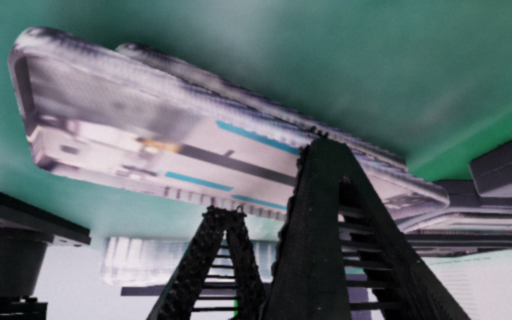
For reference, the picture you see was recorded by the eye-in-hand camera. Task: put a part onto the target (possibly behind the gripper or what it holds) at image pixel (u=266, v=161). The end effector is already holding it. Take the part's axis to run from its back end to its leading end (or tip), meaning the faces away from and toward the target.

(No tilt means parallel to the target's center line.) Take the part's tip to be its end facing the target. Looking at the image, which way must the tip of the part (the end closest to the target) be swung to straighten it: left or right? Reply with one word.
left
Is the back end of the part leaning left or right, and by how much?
Left, 2.6°
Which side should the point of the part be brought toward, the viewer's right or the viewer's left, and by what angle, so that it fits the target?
The viewer's left, 2.6°
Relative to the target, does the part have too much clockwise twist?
No.
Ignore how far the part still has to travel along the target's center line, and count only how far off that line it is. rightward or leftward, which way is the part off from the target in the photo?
leftward
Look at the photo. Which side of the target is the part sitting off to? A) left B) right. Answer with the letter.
A
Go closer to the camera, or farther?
Farther.
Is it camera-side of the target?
Yes.
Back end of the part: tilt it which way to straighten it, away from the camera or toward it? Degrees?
Away from the camera, 2.3°
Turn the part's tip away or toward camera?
toward
